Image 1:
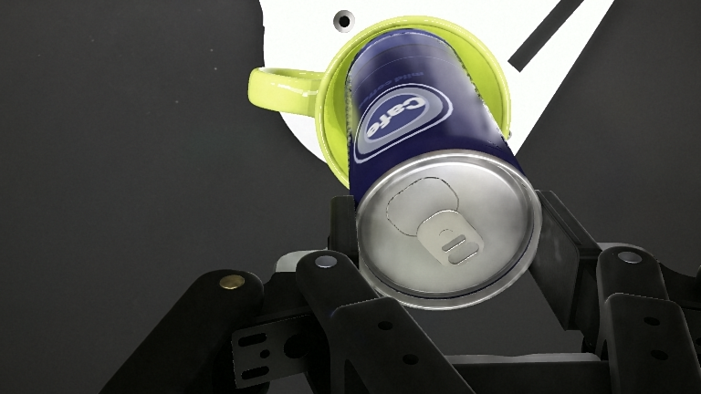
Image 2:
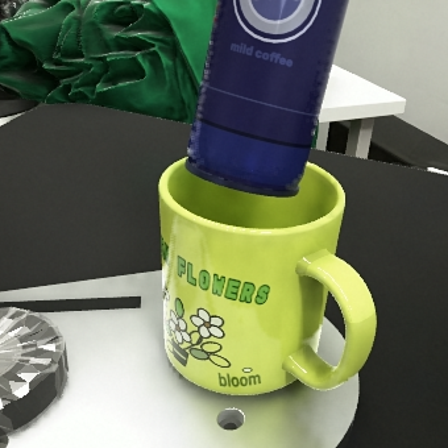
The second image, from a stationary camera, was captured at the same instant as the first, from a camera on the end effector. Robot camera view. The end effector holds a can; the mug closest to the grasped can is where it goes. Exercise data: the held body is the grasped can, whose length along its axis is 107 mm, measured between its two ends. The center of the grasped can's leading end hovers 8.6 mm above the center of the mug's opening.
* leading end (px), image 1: (404, 87)
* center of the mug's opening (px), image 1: (413, 117)
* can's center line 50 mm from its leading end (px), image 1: (420, 142)
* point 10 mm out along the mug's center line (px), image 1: (415, 120)
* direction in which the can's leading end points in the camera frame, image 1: [-0.03, -0.53, 0.85]
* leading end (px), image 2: (242, 178)
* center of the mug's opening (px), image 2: (254, 184)
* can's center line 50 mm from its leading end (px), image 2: (269, 62)
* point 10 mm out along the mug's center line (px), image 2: (256, 164)
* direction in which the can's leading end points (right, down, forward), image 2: [-0.26, 0.93, 0.26]
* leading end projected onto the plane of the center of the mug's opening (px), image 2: (241, 196)
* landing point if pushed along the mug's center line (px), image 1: (403, 86)
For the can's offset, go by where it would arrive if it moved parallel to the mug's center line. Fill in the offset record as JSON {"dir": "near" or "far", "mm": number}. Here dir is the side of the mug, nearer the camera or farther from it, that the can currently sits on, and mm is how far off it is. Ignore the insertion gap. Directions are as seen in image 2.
{"dir": "near", "mm": 13}
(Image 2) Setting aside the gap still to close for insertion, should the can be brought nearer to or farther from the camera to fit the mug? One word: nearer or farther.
farther
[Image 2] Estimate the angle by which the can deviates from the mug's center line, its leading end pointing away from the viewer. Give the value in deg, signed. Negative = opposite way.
-14
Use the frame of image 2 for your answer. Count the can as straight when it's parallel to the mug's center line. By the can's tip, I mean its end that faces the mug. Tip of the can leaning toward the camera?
Yes
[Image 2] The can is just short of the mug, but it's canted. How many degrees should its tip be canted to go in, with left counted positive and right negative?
-9°
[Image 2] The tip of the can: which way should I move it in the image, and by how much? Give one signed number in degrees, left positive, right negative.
-9°
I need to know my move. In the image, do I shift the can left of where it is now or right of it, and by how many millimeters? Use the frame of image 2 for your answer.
Right of it, 6 mm
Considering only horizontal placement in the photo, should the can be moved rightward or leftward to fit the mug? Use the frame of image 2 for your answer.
It should be moved rightward.
